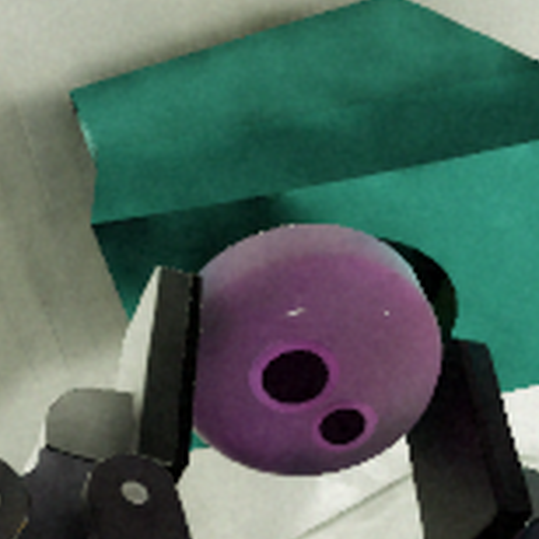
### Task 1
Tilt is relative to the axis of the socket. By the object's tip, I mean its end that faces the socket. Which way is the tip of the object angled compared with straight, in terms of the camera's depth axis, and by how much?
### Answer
Away from the camera, 14°

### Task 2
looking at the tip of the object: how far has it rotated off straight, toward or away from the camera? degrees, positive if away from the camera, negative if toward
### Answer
+14°

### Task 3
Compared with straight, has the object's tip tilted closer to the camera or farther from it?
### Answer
Farther from the camera.

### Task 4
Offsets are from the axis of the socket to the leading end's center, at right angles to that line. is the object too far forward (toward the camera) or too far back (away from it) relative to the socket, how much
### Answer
too far forward, 16.2 mm

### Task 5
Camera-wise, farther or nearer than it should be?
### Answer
Nearer

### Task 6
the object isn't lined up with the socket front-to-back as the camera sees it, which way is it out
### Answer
forward, toward the camera

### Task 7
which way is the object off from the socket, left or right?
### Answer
left

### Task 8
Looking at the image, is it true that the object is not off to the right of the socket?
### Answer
Yes

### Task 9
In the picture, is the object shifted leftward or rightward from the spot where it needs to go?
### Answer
It's shifted leftward.

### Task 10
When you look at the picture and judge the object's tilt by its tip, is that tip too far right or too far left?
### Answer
The tip is too far left.

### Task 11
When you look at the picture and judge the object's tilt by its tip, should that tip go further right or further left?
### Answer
The tip should go further right.

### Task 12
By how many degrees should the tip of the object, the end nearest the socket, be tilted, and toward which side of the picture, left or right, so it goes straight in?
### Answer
4° to the right
